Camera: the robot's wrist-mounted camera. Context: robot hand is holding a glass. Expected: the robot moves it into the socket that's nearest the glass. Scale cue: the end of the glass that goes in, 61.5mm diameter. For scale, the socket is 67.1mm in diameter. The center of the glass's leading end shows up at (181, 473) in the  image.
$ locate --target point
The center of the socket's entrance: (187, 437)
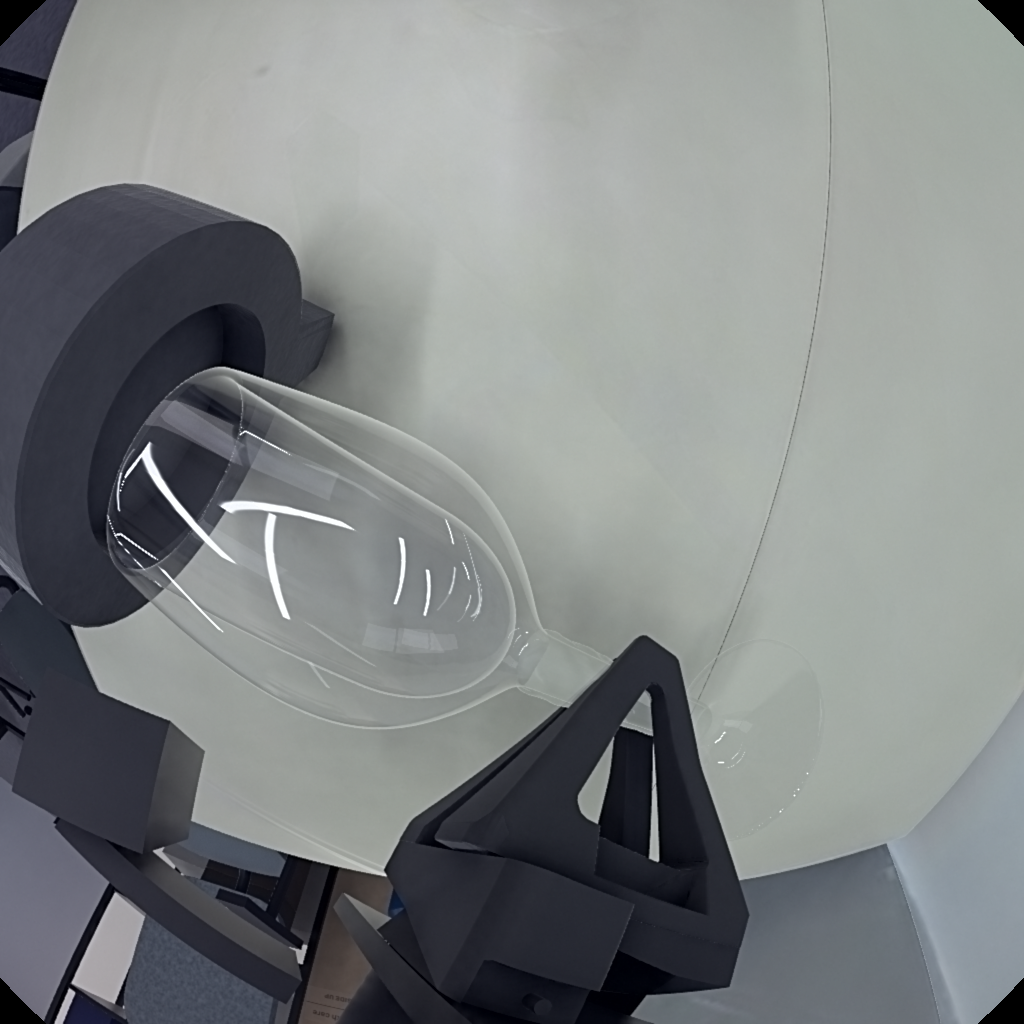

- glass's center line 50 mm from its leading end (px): (350, 571)
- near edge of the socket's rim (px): (120, 387)
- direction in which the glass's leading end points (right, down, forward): [-0.87, -0.46, -0.18]
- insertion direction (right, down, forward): [-0.87, -0.46, -0.17]
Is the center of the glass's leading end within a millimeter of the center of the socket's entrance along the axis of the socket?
yes
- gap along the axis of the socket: 0.9 mm
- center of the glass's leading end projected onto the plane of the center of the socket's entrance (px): (178, 472)
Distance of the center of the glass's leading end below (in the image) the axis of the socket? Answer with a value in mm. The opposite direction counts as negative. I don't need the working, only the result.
8.2
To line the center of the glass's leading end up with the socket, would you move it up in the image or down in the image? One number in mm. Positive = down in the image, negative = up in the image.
-8.2
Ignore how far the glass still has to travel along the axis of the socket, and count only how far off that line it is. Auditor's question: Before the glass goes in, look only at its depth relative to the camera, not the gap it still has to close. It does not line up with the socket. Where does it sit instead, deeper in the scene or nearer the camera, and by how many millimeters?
Deeper in the scene, 4.9 mm
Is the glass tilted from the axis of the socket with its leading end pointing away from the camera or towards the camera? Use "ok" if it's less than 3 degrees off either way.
ok
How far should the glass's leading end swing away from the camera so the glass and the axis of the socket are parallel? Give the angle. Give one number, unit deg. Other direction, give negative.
0.7
